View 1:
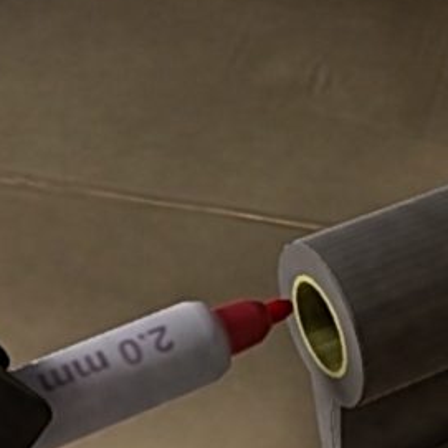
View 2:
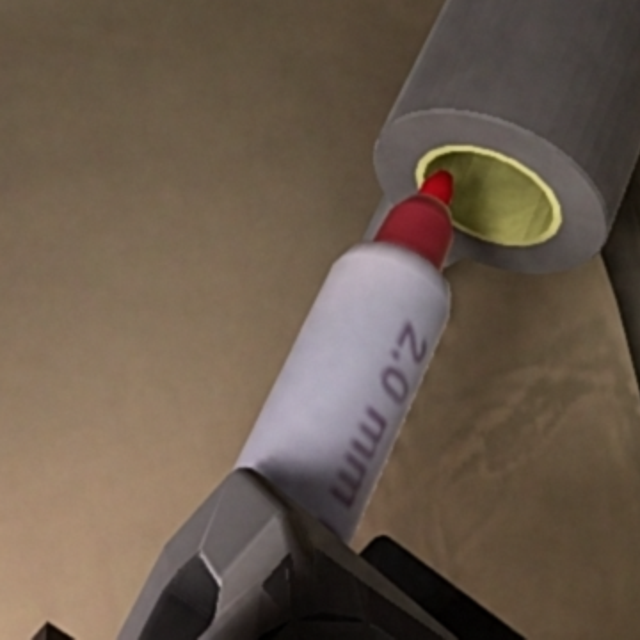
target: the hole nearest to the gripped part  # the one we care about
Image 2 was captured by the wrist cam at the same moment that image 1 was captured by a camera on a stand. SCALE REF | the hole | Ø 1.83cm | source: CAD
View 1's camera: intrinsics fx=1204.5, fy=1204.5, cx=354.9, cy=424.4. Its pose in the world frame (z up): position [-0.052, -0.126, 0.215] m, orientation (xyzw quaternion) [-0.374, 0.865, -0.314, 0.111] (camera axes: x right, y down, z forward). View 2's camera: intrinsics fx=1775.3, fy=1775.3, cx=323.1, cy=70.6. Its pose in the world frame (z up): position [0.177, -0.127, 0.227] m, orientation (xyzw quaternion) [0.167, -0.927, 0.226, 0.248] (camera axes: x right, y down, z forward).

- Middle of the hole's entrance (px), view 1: (319, 327)
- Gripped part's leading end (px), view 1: (293, 304)
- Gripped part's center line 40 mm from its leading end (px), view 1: (99, 383)
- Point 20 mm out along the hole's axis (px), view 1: (223, 364)
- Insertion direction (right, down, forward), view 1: [0.86, -0.37, 0.35]
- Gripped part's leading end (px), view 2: (445, 172)
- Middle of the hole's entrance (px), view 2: (487, 196)
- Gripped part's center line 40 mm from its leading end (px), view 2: (327, 428)
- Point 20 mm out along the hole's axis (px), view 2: (435, 316)
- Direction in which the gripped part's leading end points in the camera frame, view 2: [0.39, -0.73, 0.56]
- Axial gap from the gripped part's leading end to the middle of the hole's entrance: 1.6 mm
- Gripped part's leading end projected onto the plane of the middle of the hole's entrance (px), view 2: (449, 163)
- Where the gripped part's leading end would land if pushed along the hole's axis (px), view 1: (300, 301)
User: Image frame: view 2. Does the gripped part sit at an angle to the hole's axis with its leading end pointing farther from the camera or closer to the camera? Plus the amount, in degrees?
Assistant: Closer, 1.3°
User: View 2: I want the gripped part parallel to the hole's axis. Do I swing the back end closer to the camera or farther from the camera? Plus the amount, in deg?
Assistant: Closer, 1.3°
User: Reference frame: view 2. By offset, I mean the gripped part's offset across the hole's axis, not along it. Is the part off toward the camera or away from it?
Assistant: toward
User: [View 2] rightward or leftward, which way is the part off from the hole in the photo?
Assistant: leftward
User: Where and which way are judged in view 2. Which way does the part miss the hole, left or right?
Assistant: left
